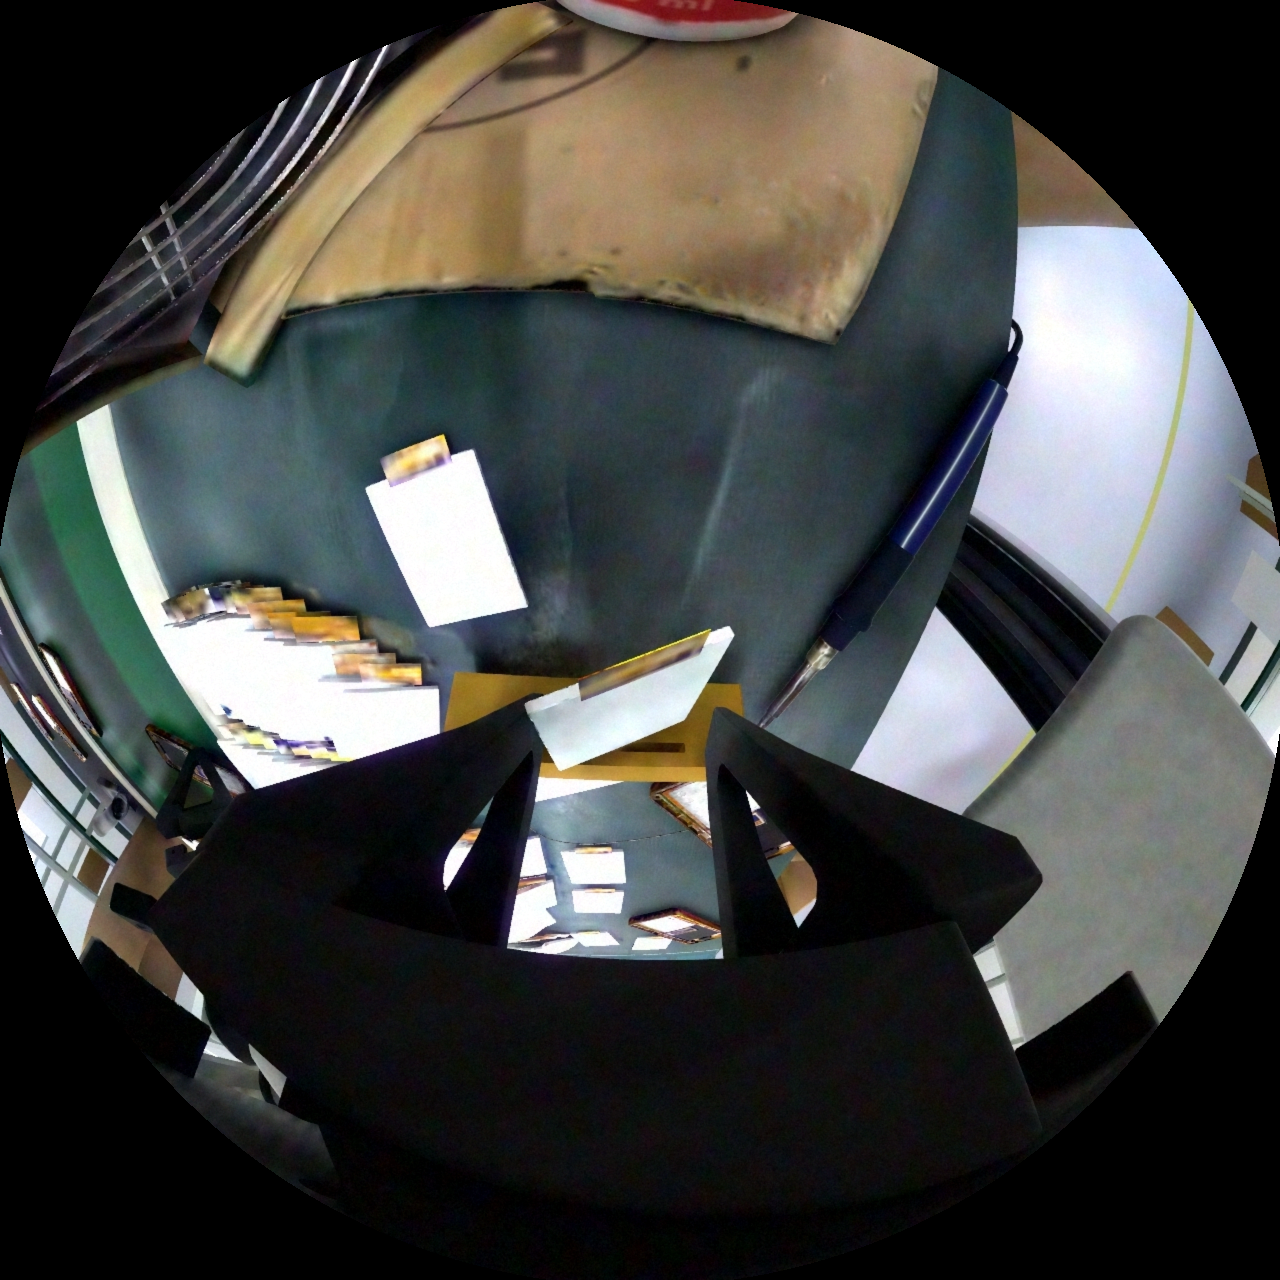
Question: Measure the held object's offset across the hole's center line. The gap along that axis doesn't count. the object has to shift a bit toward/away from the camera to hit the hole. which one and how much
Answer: away, 1.9 mm
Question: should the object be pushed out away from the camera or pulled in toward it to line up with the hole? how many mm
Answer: pushed out away from the camera, 1.9 mm
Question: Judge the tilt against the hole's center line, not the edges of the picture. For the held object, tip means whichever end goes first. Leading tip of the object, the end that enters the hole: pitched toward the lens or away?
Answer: Away
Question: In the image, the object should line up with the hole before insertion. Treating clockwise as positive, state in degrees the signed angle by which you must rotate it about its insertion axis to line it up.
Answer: +24°
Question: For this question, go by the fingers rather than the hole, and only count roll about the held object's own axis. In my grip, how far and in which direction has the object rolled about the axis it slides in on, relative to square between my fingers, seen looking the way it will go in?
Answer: 27° counterclockwise
